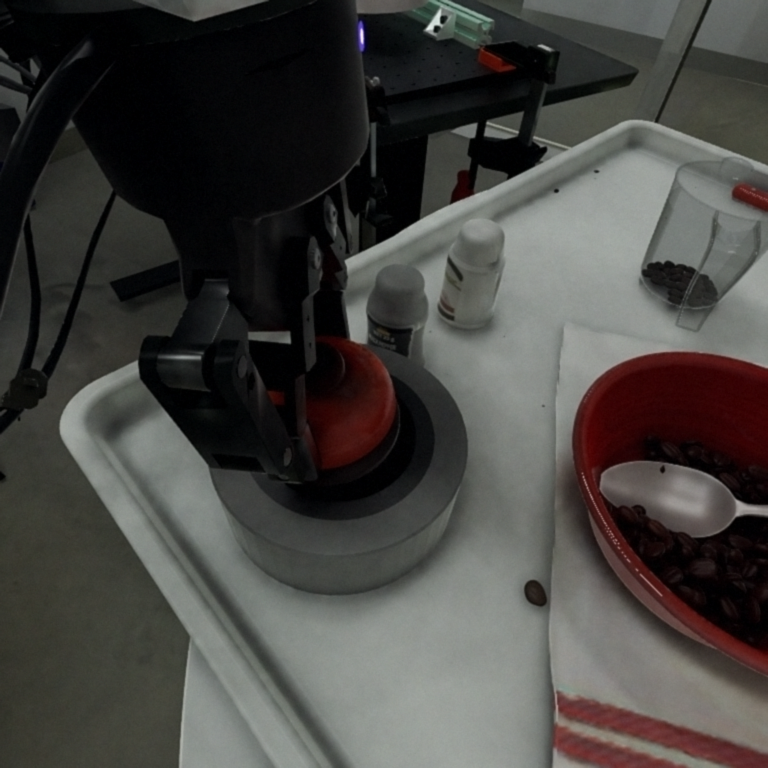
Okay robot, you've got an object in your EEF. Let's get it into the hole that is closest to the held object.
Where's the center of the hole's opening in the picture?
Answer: [340, 431]
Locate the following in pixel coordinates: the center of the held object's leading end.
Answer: [325, 420]
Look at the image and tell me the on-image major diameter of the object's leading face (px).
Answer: 149
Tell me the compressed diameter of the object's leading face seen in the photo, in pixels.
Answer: 120
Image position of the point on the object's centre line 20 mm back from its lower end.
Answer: [322, 395]
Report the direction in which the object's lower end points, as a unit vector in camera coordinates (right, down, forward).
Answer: [-0.01, 0.64, 0.77]
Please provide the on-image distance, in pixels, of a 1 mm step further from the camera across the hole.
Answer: 1.7
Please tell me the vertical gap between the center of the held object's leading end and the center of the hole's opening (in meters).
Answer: 0.004
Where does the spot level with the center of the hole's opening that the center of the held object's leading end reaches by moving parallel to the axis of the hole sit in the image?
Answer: [326, 425]
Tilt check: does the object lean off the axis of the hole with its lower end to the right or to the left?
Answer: right
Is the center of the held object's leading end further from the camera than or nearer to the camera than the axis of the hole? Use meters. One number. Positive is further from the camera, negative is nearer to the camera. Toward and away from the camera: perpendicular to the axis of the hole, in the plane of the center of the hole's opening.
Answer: 0.004
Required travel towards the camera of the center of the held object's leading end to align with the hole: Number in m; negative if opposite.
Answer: 0.004
